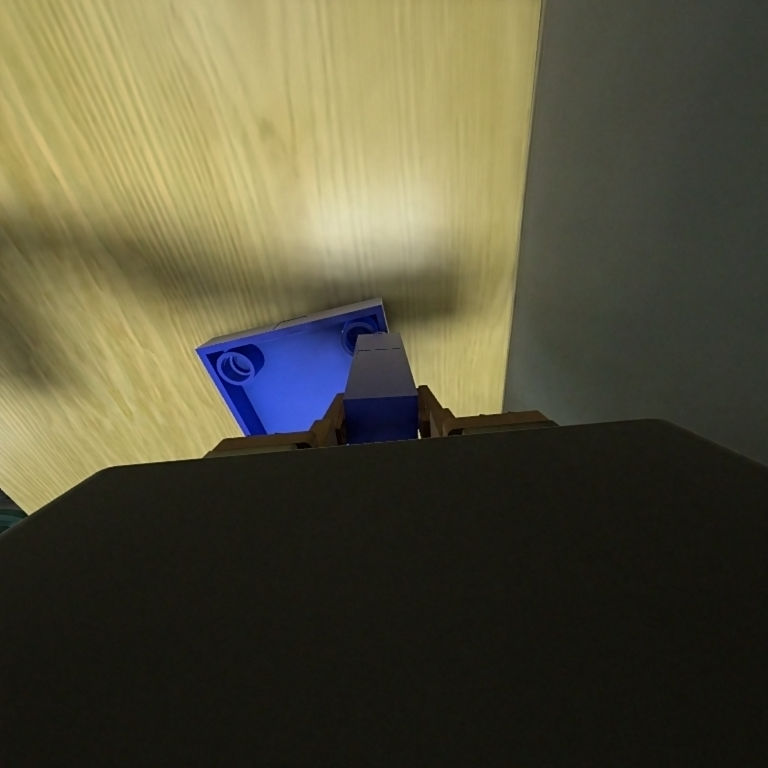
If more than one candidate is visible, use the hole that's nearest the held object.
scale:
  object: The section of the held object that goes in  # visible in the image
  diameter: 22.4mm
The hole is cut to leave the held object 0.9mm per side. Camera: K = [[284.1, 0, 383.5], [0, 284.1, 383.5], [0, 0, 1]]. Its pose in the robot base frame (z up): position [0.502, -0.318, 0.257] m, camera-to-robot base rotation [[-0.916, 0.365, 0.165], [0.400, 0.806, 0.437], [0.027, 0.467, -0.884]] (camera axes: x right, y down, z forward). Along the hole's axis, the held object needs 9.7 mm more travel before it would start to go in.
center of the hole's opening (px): (359, 340)
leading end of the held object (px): (379, 343)
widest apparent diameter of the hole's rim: 30 px
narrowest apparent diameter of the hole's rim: 28 px
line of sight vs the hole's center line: 19 degrees
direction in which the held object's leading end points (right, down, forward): [-0.02, -0.41, 0.91]
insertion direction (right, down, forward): [-0.03, -0.47, 0.88]
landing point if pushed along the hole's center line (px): (379, 339)
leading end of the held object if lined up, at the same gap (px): (359, 344)
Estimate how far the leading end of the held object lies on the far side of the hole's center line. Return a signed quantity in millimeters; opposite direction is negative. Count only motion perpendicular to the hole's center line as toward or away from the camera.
-2
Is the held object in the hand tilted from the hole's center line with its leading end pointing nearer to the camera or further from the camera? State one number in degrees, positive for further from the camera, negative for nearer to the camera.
3
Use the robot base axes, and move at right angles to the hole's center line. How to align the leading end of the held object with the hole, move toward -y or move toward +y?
-y
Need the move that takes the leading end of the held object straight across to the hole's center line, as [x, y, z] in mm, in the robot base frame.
[15.5, -6.0, 0.0]
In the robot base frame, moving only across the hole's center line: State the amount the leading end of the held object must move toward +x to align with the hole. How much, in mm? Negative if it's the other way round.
15
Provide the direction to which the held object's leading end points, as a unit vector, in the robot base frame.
[0.02, 0.06, -1.00]
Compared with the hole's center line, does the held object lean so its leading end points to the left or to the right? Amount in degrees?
1 degree right
